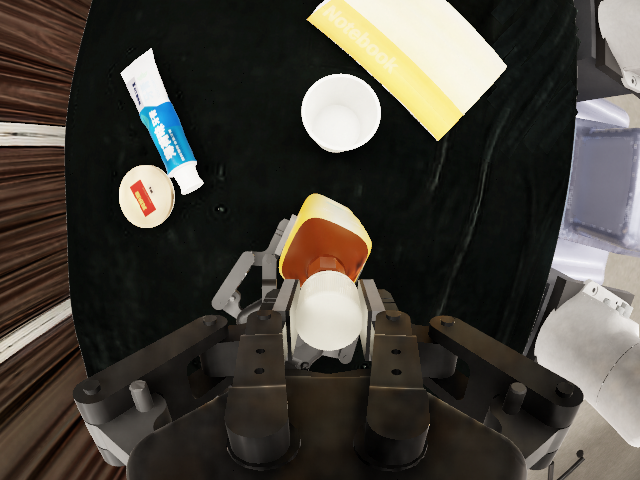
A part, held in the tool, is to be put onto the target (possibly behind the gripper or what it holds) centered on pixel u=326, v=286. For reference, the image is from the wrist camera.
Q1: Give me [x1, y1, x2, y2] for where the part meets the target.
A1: [290, 230, 390, 330]
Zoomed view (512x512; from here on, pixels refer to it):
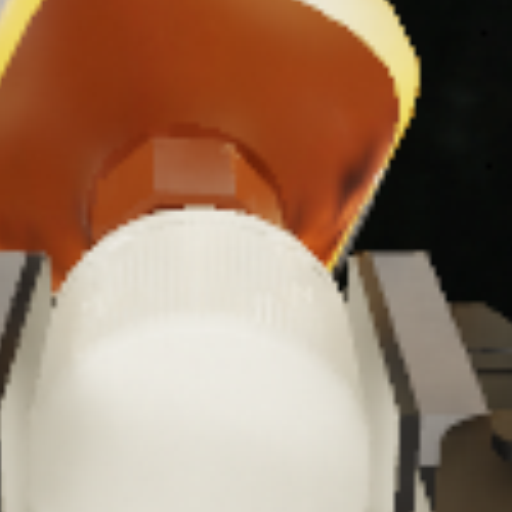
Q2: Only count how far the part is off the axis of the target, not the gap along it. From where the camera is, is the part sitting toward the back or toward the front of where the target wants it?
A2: front
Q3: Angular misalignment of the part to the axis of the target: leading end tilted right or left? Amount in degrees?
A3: 1° right
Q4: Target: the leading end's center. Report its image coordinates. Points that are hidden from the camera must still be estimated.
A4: (199, 351)
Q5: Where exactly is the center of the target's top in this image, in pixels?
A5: (187, 288)
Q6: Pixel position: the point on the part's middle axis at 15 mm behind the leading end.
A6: (199, 421)
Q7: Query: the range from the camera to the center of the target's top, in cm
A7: 18.8 cm
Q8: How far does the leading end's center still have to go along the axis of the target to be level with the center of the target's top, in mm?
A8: 25 mm
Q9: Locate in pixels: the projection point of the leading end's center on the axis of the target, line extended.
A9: (192, 381)
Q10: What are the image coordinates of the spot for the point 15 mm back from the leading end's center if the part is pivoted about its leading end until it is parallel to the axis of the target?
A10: (203, 418)
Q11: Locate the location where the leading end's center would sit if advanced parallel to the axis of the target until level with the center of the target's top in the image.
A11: (193, 260)
